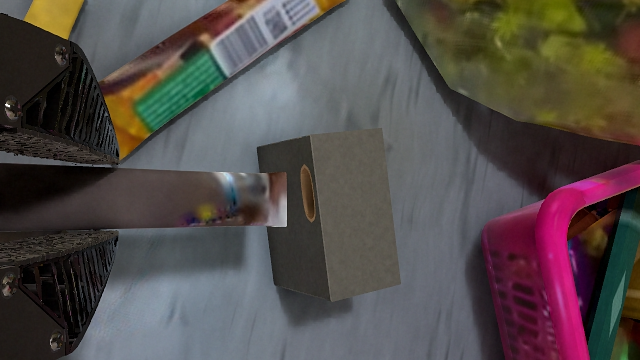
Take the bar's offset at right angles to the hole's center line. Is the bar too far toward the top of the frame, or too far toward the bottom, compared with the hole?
Too far toward the bottom
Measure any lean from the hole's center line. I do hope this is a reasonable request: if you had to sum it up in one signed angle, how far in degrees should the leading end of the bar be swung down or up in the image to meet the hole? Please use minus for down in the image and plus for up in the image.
+7°
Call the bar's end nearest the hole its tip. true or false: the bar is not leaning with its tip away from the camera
false
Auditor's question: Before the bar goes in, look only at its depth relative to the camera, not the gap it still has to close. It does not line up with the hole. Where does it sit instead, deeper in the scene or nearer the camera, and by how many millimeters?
Nearer the camera, 14.6 mm
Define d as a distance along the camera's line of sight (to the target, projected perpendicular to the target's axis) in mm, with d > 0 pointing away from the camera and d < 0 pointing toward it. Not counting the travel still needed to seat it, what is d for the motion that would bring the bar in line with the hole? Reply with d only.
14.6
